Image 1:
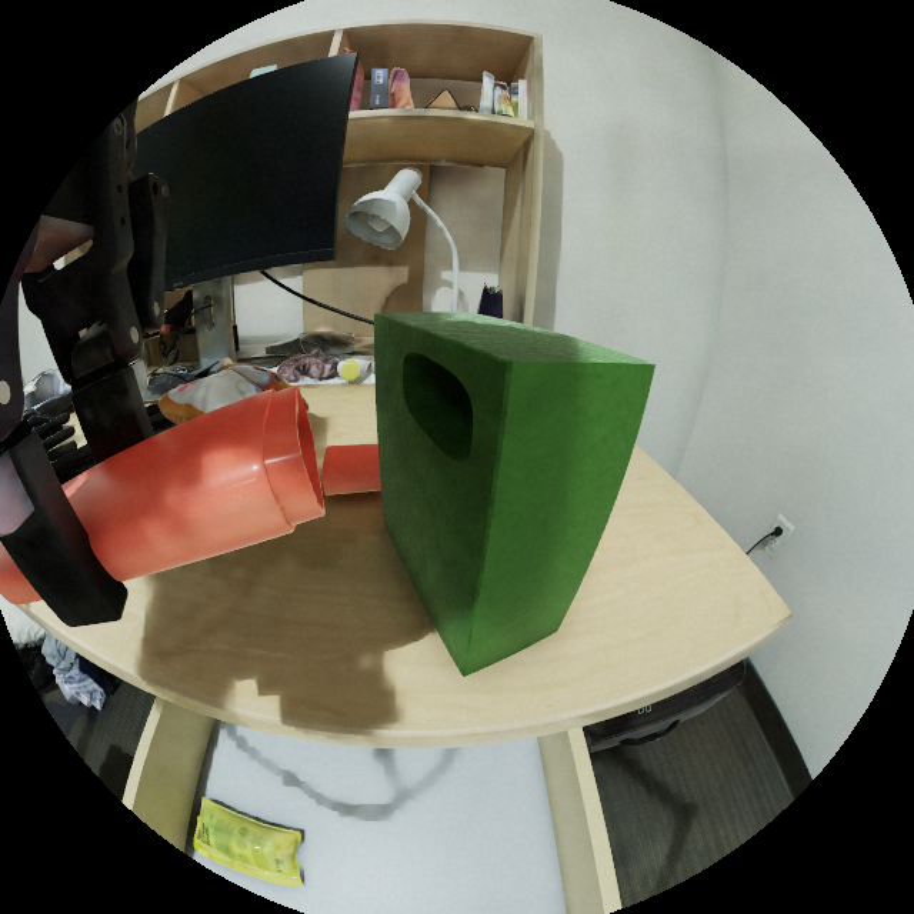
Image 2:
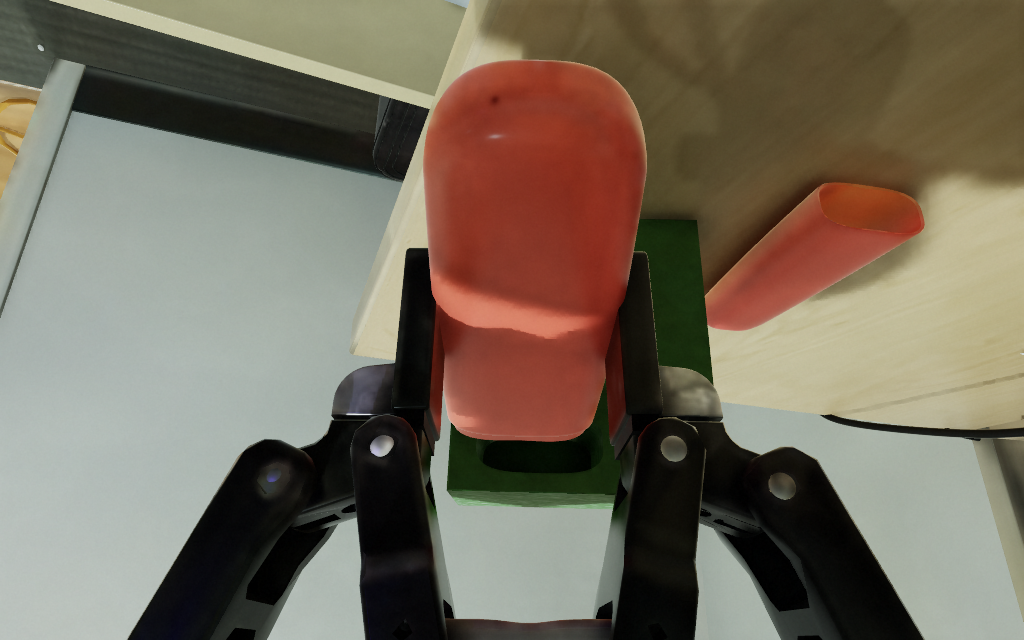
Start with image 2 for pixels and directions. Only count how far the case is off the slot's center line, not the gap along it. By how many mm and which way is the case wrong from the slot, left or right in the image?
6.7 mm left
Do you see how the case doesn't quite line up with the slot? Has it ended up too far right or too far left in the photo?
It's ended up too far left.
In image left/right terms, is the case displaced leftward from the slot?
Yes
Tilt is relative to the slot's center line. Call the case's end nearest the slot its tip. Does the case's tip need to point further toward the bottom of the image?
No
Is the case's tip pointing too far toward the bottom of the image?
Yes
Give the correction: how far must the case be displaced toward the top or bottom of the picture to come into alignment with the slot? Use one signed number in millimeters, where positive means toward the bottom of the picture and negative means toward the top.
+2.6 mm
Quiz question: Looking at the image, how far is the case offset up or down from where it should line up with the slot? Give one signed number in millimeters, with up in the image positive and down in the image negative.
+2.6 mm
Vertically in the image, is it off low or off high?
High
